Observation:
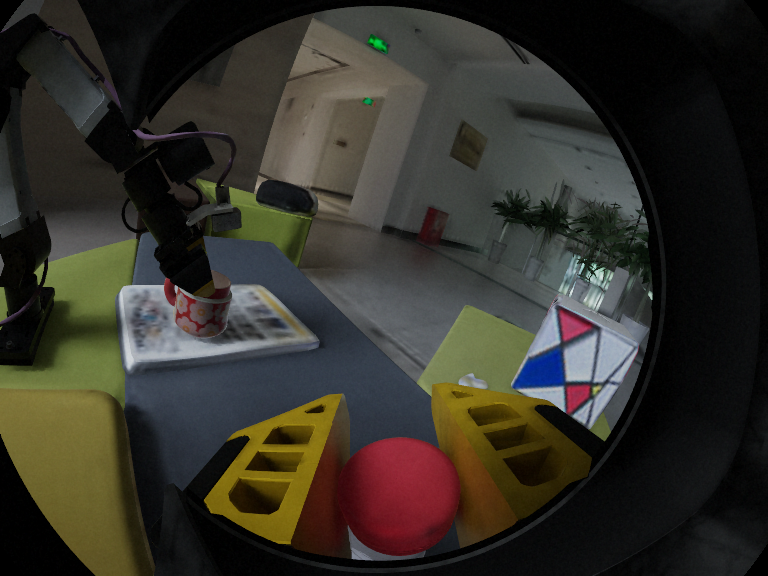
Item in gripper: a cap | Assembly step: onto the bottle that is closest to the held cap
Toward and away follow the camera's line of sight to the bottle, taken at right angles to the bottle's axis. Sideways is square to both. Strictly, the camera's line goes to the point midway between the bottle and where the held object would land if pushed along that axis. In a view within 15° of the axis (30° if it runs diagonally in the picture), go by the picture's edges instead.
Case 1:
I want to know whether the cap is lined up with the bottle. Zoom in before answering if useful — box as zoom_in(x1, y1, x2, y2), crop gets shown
zoom_in(290, 396, 470, 576)
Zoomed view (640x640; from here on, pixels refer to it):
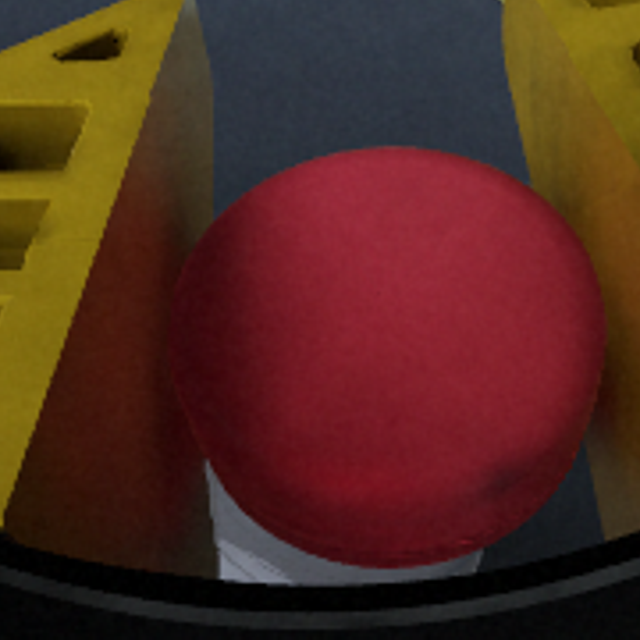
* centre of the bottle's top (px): [365, 435]
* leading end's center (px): [392, 395]
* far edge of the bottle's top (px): [434, 336]
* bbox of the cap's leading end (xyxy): [199, 242, 587, 569]
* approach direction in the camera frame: [-0.30, 0.90, 0.30]
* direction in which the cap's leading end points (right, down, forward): [0.07, 0.89, 0.44]
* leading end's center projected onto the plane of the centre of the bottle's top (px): [364, 435]

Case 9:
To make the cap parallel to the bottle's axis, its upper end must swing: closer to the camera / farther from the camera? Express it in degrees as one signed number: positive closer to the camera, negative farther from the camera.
-18.2

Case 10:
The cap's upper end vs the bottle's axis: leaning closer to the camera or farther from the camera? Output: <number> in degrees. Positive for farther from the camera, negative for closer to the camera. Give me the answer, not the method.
-18.2

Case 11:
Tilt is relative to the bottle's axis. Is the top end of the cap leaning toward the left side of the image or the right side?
Left side
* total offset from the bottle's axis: 0.1 mm
